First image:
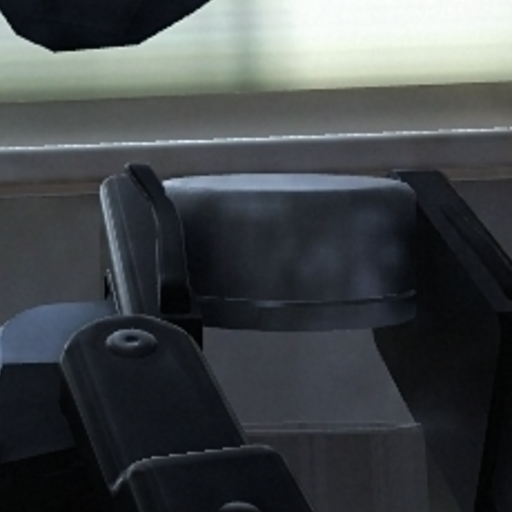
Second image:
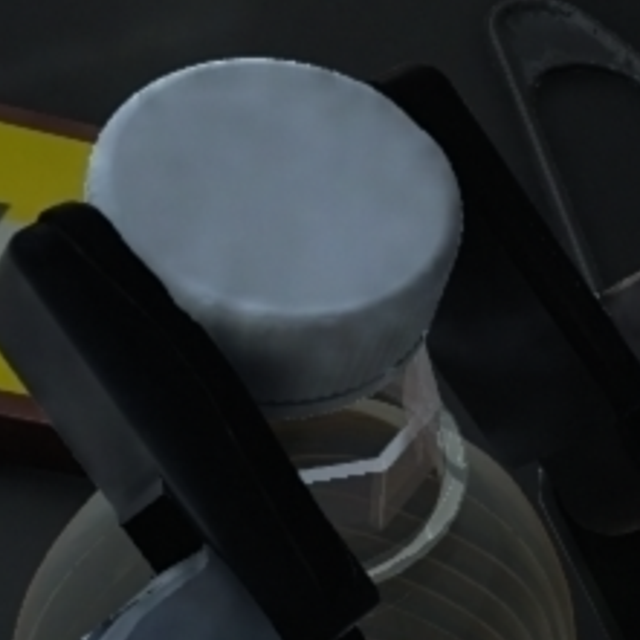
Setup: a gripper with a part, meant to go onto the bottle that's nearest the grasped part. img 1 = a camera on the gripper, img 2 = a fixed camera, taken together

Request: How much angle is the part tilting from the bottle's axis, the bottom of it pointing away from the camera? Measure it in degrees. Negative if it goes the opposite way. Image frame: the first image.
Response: 10

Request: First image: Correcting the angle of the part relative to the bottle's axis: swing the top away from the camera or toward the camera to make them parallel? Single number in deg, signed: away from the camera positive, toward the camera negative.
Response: 10

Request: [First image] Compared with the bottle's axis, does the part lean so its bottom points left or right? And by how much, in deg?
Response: Left, 2 deg

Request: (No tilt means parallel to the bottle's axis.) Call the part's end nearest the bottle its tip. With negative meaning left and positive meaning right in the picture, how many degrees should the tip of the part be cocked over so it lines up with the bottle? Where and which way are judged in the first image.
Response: 2°

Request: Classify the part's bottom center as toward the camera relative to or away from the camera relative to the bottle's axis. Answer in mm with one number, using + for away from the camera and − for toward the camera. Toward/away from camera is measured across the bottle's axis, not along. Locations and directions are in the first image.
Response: 4

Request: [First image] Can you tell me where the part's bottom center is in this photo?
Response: (282, 310)

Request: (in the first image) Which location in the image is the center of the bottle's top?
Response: (310, 425)

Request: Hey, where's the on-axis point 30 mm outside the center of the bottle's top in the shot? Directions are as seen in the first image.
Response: (297, 142)

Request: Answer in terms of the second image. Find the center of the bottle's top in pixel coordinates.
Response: (315, 385)

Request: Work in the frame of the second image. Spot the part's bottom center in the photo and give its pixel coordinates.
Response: (268, 278)

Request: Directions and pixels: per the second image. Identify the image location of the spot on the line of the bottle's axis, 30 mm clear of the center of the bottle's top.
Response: (320, 150)

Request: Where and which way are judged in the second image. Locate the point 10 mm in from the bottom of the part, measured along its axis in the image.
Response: (282, 212)

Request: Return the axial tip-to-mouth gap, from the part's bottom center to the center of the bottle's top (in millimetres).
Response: 12 mm

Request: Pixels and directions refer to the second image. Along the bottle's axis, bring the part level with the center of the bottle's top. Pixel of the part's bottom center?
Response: (269, 365)

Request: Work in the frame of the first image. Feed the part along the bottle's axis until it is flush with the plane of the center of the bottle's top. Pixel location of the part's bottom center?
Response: (287, 424)

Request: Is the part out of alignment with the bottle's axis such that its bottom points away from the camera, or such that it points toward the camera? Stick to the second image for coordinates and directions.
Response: Away

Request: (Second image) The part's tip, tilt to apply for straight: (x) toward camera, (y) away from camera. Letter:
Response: x
